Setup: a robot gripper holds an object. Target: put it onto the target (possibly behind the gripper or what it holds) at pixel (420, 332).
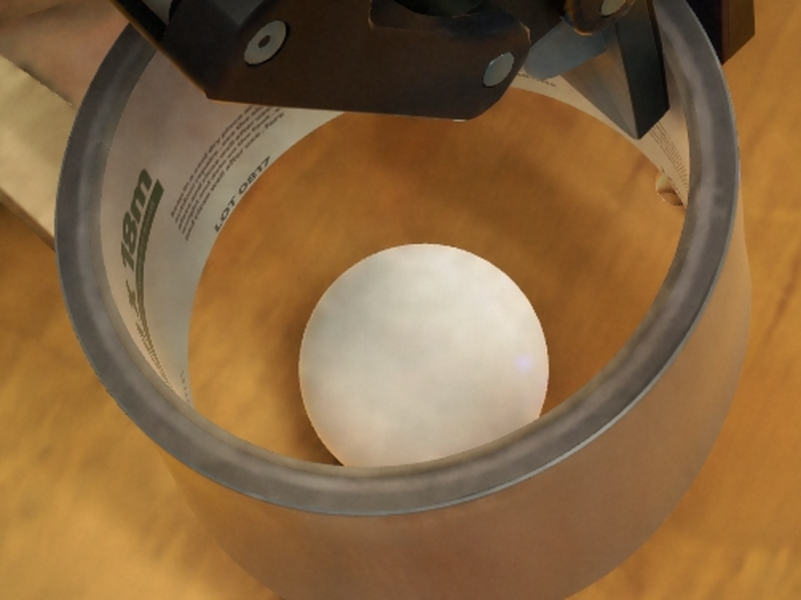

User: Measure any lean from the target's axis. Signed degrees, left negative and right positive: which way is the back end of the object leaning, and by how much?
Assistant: -7°

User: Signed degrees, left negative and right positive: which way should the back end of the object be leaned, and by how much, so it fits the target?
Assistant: +7°

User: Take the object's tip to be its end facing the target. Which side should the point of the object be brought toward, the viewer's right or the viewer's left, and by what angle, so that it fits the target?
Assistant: The viewer's left, 7°

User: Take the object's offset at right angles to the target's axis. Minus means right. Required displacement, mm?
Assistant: 3.0 mm

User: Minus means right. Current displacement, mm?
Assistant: -3.0 mm

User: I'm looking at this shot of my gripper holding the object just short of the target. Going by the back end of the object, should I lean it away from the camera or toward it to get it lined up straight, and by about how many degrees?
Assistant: Toward the camera, 7°

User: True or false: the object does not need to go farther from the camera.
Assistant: False
